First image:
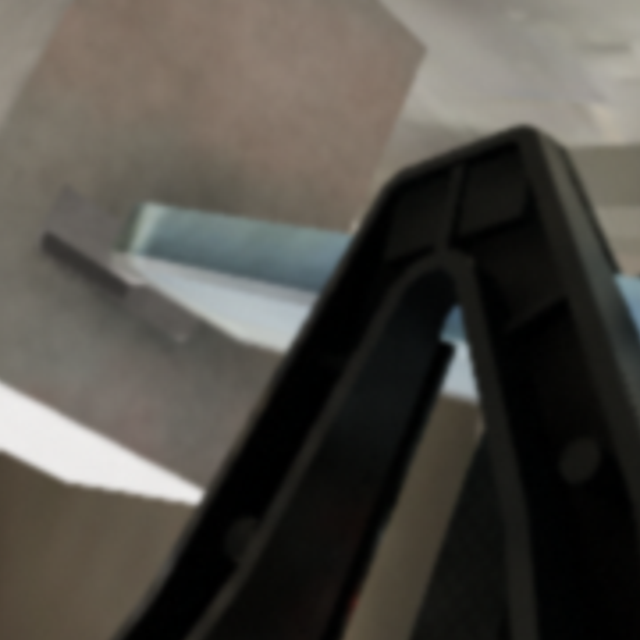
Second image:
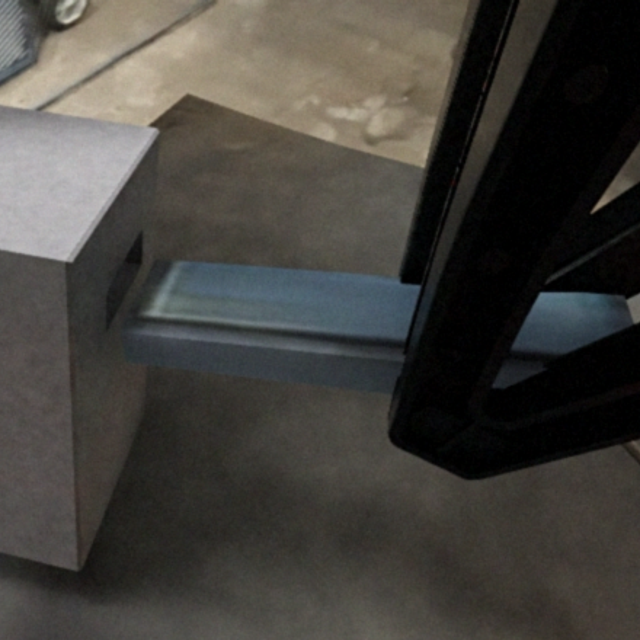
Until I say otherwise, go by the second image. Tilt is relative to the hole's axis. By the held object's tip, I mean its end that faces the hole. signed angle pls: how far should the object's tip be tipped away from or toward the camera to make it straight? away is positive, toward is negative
-6°
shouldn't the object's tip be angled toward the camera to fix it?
yes
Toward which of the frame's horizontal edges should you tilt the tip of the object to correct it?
Toward the top edge
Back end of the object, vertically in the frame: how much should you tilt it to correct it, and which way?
5°, down
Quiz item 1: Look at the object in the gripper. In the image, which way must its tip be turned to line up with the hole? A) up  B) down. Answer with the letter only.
A
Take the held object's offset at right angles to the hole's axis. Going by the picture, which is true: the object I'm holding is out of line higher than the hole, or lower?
lower
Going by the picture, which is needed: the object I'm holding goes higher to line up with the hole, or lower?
higher
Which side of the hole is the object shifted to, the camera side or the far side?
The camera side, 2.9 mm.
